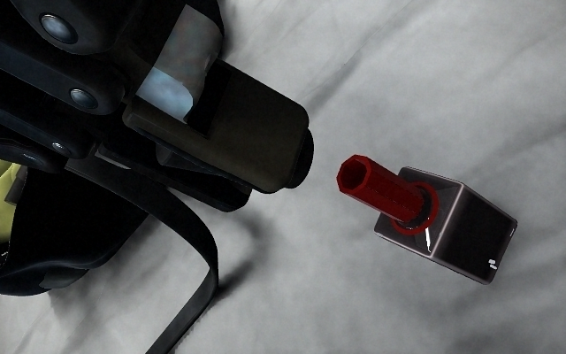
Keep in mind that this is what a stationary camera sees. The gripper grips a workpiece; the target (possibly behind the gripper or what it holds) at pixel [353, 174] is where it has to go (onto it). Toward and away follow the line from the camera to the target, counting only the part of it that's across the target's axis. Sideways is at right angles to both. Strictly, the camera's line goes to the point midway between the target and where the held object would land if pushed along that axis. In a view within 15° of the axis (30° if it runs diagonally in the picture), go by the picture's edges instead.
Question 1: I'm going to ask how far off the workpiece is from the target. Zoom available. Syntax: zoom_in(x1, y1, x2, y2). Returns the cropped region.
zoom_in(250, 100, 420, 270)
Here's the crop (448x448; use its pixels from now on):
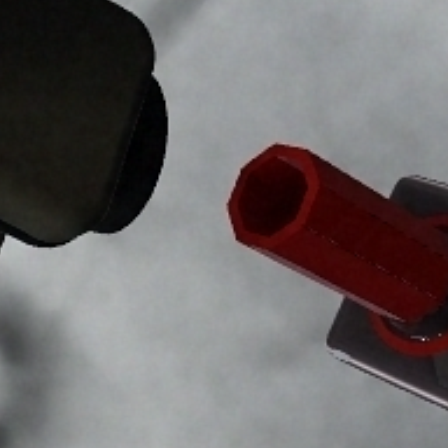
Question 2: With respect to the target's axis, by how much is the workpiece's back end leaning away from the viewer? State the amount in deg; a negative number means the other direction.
6.9
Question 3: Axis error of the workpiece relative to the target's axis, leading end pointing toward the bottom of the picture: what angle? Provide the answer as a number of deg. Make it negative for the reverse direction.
-13.2
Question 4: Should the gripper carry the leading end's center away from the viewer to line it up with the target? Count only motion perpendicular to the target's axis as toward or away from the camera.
Yes
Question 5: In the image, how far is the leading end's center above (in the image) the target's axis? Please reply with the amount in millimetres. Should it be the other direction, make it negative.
-3
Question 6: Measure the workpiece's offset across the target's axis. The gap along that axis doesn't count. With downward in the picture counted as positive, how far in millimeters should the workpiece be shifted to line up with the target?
-3 mm
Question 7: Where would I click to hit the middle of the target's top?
(271, 195)
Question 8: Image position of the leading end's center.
(121, 150)
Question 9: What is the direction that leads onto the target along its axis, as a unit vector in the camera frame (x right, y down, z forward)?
[0.71, 0.34, 0.62]
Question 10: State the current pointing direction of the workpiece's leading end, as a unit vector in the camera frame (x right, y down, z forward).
[0.85, 0.17, 0.49]
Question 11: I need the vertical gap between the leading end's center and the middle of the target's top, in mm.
23
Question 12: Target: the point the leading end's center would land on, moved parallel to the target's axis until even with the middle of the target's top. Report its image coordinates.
(265, 226)
